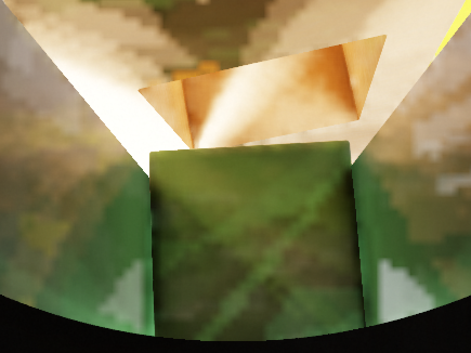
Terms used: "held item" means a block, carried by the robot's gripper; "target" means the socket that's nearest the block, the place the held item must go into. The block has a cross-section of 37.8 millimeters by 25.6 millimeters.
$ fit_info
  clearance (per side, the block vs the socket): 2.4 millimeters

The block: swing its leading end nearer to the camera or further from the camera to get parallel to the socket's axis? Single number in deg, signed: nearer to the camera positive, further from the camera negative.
-0.4
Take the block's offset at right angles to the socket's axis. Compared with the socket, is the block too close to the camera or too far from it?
Too far
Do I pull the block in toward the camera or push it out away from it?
Pull it in toward the camera, 3.5 mm.
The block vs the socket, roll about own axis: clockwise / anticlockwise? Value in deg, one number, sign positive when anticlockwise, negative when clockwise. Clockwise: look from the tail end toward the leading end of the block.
-5.6
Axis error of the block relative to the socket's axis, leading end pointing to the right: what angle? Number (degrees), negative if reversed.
+7.1
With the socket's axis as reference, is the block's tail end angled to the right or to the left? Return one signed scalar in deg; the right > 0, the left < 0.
-7.1
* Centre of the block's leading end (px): [246, 169]
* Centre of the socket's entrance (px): [267, 107]
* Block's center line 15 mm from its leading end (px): [251, 266]
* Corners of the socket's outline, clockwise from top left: [136, 89], [387, 33], [358, 120], [193, 153]
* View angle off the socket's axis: 75.0°
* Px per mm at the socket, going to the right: 6.7
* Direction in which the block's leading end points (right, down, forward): [-0.04, -0.98, 0.17]
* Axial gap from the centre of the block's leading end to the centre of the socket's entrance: 8.1 mm
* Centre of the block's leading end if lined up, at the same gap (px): [278, 159]
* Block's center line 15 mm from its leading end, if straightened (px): [264, 265]
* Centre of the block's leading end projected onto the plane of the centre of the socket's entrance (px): [237, 119]
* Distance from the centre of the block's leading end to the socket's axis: 6.1 mm
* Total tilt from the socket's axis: 7.1°
